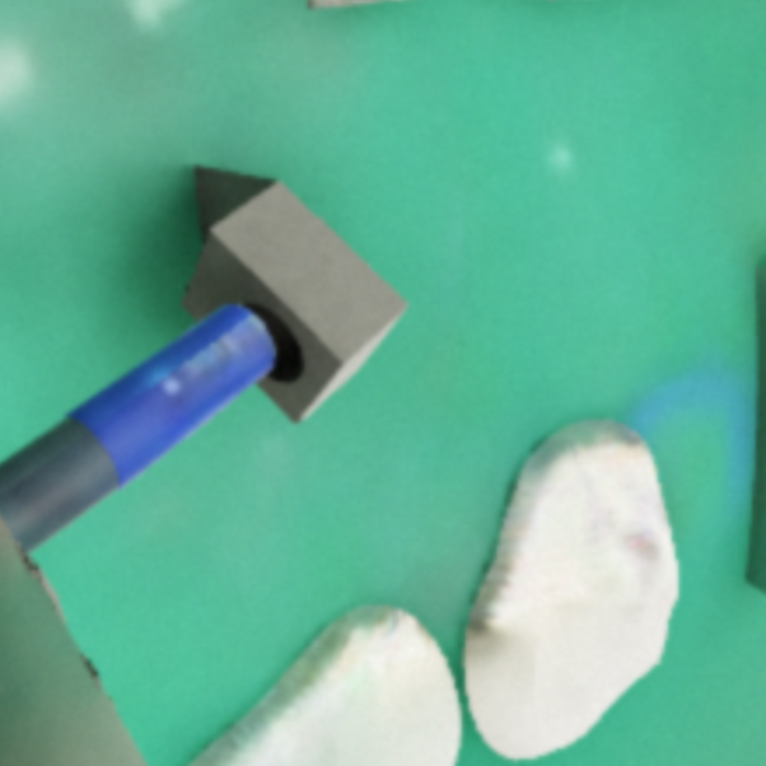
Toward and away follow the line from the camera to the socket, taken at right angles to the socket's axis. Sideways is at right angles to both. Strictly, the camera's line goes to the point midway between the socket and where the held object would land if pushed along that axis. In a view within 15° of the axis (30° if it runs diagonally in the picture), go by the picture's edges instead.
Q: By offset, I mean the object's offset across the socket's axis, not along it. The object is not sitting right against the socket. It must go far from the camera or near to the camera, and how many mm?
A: Far from the camera, by 11 mm.
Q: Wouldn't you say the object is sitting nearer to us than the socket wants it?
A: Yes
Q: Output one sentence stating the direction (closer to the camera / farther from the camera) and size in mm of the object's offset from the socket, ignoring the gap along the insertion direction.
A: The object is 11 mm closer to the camera.
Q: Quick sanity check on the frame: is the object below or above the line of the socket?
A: Above
